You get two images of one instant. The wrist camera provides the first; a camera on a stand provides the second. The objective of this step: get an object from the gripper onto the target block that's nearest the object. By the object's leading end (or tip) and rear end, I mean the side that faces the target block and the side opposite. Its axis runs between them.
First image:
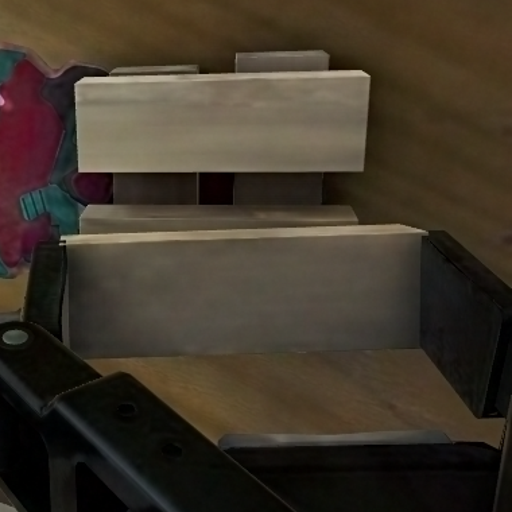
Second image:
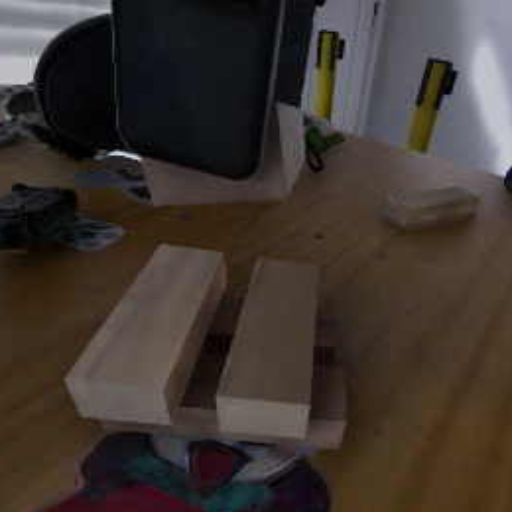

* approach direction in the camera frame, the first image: [0.18, -0.31, 0.93]
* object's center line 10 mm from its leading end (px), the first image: (239, 292)
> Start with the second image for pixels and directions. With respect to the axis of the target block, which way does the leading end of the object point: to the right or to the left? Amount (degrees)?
right, 9 degrees
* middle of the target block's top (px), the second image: (278, 316)
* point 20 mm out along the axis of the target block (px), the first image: (212, 287)
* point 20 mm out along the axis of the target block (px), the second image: (281, 260)
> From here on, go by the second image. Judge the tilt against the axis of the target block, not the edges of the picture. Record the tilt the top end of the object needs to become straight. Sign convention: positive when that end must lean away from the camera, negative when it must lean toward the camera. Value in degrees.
-12°
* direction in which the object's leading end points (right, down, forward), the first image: [0.01, -0.13, 0.99]
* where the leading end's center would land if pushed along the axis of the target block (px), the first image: (230, 230)
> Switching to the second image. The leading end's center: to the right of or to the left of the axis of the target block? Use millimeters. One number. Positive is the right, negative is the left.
-8.5
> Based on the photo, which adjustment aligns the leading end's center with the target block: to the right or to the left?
right
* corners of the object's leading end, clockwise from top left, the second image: (153, 207), (235, 165), (306, 161), (286, 199)
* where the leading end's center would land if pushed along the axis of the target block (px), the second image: (252, 305)
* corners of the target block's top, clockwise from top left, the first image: (77, 216), (360, 218), (353, 306), (81, 299)
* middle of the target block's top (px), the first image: (213, 261)
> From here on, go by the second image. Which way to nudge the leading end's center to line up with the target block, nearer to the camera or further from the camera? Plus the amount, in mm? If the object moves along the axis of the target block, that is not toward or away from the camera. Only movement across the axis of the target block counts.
nearer, 5.3 mm
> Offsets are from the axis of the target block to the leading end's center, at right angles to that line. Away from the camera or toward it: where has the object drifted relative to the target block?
Away from it
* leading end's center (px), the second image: (252, 177)
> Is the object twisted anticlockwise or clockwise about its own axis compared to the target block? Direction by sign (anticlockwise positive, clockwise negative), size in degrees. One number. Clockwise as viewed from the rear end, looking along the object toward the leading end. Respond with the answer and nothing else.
0
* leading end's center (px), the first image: (230, 283)
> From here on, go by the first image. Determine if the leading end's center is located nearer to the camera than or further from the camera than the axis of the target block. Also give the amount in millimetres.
nearer, 9.1 mm
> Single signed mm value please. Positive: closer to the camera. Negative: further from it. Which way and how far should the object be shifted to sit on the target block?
-9.1
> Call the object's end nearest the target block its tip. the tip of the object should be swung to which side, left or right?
right
